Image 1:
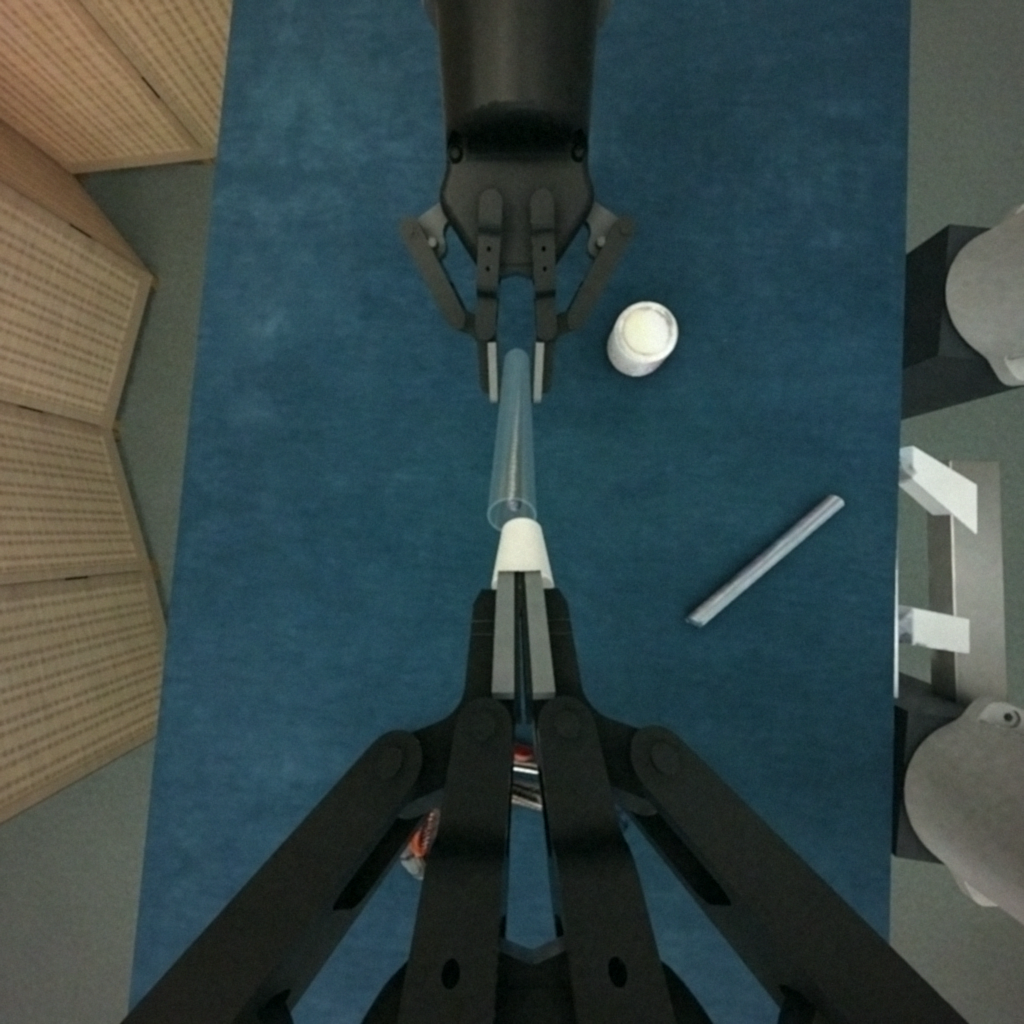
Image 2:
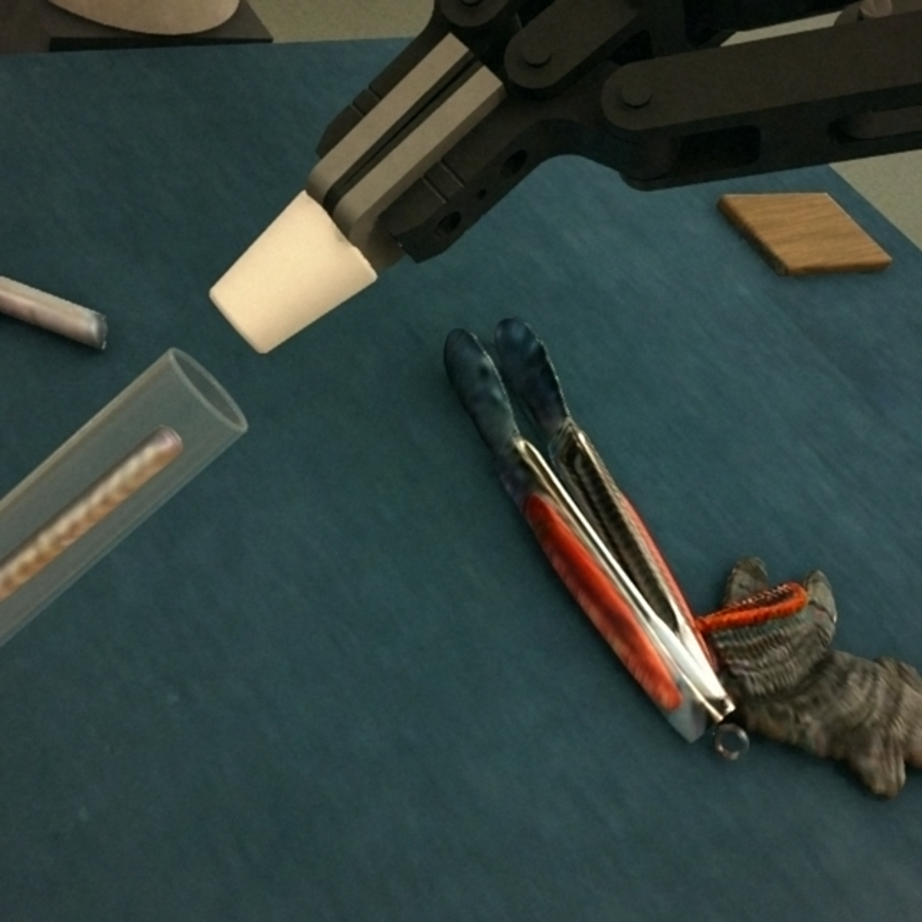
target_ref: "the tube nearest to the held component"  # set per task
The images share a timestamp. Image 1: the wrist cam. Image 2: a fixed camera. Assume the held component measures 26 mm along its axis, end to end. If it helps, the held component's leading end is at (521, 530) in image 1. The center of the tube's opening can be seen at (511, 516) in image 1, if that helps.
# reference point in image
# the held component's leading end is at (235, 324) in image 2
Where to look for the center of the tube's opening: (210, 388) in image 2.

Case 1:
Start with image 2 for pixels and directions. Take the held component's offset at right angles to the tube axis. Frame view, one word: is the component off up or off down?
up
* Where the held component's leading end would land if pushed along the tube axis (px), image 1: (521, 509)

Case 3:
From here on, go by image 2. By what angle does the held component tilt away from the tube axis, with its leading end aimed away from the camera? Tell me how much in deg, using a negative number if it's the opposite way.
-4
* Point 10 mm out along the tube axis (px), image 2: (248, 354)
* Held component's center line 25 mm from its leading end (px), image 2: (337, 237)
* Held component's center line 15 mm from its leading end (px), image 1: (522, 561)

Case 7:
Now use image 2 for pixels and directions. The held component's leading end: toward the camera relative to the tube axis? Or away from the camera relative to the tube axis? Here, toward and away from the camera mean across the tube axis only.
Toward

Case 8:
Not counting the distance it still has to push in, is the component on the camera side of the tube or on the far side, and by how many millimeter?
On the camera side, 1.7 mm.
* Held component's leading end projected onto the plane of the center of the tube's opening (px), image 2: (187, 367)
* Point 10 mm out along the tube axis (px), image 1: (511, 533)
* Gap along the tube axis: 12.2 mm
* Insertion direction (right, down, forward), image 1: [0.02, -0.67, 0.74]

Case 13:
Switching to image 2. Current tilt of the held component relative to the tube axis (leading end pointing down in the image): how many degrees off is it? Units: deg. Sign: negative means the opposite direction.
-2

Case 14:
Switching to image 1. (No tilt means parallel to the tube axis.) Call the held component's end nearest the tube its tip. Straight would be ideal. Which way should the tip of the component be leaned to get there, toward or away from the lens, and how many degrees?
Away from the lens, 4°

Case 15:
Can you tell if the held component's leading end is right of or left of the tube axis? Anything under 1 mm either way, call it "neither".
Right

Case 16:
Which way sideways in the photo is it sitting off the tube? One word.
right

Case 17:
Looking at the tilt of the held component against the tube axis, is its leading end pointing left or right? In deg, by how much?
0°
